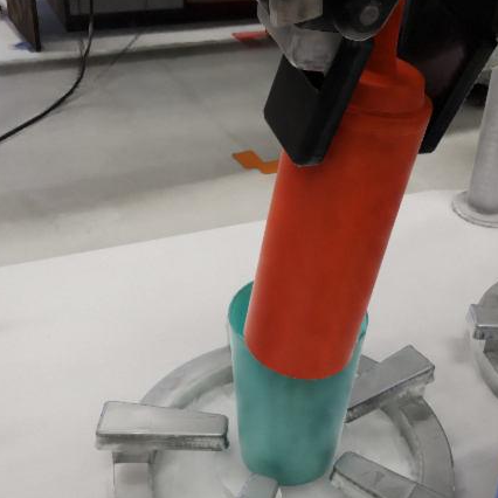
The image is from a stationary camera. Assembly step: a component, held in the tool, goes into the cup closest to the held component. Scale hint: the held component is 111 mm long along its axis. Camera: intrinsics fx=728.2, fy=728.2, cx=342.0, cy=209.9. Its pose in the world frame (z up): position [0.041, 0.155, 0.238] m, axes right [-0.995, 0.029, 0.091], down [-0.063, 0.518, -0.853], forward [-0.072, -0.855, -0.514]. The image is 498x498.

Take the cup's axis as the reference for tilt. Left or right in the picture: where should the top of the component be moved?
Left

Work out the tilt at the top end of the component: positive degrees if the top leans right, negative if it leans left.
+8°

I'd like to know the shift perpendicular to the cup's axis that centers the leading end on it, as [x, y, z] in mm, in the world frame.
[0.0, -21.2, 0.0]

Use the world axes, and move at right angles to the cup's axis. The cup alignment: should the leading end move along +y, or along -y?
-y

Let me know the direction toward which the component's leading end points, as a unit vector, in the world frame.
[0.14, 0.00, -0.99]

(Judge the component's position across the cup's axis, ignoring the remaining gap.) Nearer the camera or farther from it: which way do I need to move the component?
Farther from it.

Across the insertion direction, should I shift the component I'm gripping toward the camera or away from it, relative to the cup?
I should shift it away from the camera.

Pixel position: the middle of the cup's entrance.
[298, 312]

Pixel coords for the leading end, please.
[298, 339]

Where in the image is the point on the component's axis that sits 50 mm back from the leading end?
[335, 205]

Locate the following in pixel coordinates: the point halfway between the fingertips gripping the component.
[349, 138]

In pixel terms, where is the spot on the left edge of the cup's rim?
[231, 307]

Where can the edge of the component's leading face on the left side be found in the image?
[243, 329]

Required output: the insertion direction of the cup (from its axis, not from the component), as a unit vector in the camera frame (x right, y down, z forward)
[-0.09, 0.85, 0.51]

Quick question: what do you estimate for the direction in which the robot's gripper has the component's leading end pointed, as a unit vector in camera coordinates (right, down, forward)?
[-0.23, 0.83, 0.50]

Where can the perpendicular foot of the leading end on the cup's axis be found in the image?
[300, 297]

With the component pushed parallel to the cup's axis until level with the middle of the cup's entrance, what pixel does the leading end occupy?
[297, 355]

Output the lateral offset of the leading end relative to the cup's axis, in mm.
21.2 mm

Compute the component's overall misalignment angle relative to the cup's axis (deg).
8°
